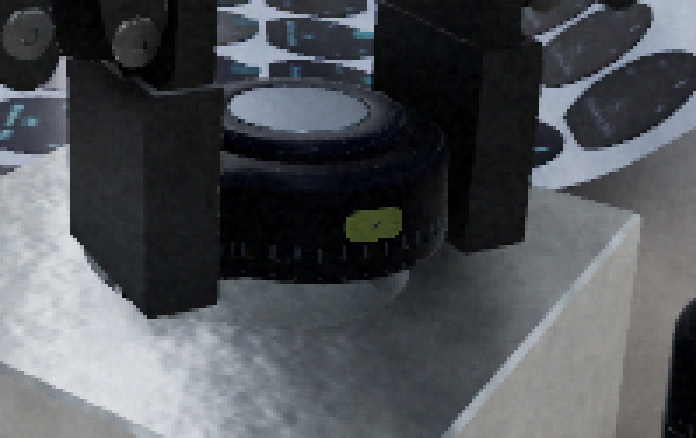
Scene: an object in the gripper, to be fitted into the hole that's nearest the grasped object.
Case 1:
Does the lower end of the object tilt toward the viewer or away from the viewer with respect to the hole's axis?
Toward

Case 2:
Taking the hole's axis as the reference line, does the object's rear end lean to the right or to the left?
Left

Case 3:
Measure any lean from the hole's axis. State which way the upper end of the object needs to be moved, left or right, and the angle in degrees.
Right, 3 degrees

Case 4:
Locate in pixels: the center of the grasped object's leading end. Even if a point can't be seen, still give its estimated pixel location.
(288,224)

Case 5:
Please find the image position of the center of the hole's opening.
(244,249)

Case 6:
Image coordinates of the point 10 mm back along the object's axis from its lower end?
(289,129)

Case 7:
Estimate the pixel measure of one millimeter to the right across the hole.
9.8

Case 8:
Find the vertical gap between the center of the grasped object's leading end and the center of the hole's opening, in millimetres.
4

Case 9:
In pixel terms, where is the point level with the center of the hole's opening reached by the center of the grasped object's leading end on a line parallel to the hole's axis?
(286,258)
